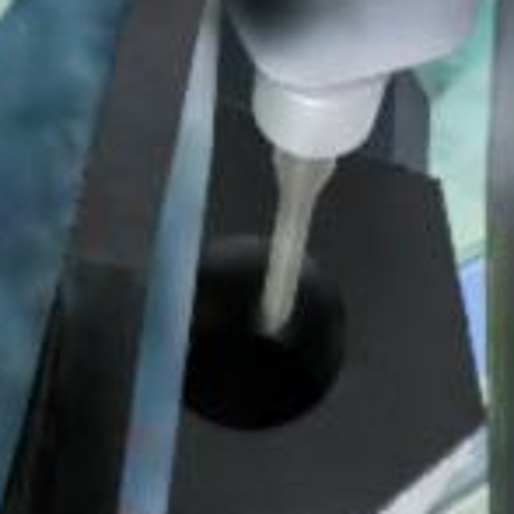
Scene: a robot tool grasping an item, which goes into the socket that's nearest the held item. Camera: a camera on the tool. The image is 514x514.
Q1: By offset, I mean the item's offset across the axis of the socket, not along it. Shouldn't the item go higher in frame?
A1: Yes
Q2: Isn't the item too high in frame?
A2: No
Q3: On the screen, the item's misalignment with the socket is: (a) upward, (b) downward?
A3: (b) downward
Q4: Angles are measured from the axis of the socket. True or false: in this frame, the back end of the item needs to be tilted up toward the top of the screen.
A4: False
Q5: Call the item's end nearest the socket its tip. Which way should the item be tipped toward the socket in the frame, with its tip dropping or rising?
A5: rising
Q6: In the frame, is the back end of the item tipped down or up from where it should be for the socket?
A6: up
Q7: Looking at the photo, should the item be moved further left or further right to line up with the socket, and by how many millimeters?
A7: Further left, 2 mm
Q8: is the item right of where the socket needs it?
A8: yes
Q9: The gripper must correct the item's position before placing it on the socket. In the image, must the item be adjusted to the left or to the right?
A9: To the left
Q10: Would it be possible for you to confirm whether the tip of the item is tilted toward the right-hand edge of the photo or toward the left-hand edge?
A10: It is tilted toward the left-hand edge.
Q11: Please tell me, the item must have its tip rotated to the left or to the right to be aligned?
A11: To the right.
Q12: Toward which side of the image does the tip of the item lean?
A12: Left
